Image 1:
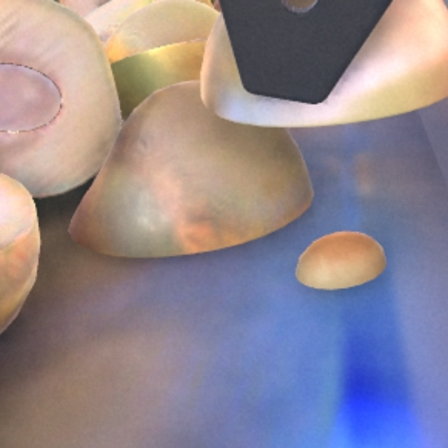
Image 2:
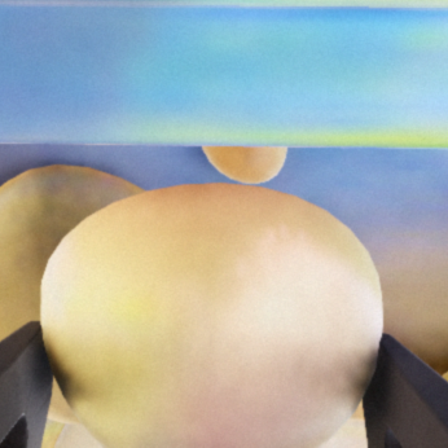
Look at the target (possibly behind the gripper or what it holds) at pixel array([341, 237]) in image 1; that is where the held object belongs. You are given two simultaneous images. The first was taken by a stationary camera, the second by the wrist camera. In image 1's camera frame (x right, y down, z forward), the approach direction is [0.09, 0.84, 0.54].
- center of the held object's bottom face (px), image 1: [325, 84]
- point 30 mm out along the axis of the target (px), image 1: [342, 116]
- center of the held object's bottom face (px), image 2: [213, 307]
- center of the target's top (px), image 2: [242, 160]
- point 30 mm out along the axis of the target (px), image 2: [245, 268]
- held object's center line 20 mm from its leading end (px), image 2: [210, 420]
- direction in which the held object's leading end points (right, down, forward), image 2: [0.01, -0.61, 0.79]
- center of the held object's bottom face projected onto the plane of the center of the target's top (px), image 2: [217, 173]
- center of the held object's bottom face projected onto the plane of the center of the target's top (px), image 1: [327, 227]
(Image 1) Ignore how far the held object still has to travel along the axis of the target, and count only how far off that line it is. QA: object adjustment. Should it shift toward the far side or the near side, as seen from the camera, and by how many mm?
Near side, 5.3 mm
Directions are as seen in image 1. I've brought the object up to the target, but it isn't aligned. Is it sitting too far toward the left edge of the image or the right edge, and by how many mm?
The left edge, 3.5 mm
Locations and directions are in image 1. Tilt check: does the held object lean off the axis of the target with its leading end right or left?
right
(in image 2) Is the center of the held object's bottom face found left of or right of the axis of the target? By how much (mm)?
left, 5.3 mm
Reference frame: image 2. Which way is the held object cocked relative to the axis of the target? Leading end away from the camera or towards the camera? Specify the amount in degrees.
towards, 2°
